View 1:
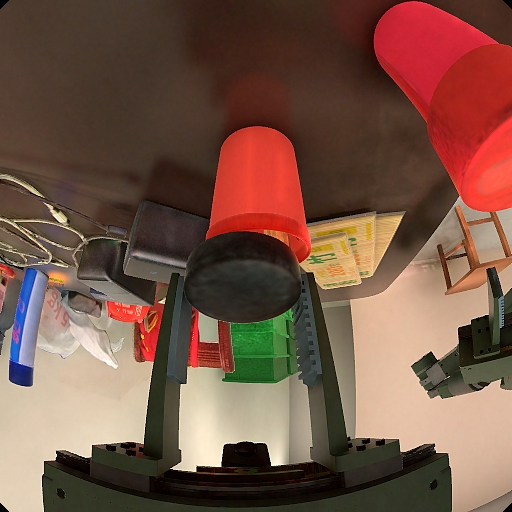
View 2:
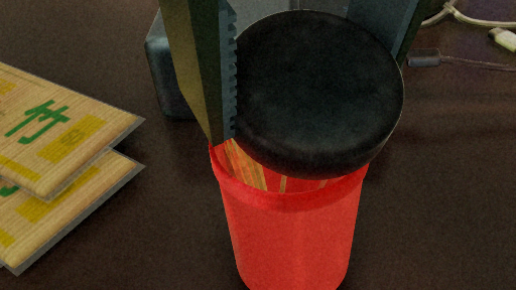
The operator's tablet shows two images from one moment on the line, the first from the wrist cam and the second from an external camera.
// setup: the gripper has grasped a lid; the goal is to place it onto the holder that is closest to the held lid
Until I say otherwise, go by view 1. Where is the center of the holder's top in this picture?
(258, 254)
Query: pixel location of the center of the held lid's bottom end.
(242, 274)
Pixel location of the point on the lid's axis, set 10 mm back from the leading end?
(242, 292)
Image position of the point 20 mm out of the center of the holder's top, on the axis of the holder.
(258, 295)
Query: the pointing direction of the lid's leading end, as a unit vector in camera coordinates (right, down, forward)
[-0.04, -0.73, 0.69]
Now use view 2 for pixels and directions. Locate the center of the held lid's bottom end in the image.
(307, 100)
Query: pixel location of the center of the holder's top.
(288, 134)
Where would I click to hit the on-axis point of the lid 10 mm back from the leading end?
(313, 81)
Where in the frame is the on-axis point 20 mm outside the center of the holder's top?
(287, 82)
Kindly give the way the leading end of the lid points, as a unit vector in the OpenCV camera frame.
[-0.09, 0.47, 0.88]
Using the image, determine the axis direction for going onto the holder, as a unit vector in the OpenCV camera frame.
[0.06, 0.72, 0.69]
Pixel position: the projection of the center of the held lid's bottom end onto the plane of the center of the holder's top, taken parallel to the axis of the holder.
(306, 124)
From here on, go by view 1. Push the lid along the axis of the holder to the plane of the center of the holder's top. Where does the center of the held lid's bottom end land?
(243, 254)
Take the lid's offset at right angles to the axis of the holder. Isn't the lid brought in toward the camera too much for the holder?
No
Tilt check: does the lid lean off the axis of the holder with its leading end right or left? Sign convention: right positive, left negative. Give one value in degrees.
-2
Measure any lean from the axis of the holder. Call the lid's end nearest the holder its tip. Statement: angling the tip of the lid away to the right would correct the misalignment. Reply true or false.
true
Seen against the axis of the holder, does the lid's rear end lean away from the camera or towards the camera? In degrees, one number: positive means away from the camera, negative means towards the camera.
-20
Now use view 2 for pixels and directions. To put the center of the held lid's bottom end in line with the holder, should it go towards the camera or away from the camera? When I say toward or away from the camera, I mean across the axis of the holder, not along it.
Towards
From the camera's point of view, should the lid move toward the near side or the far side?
Toward the near side.
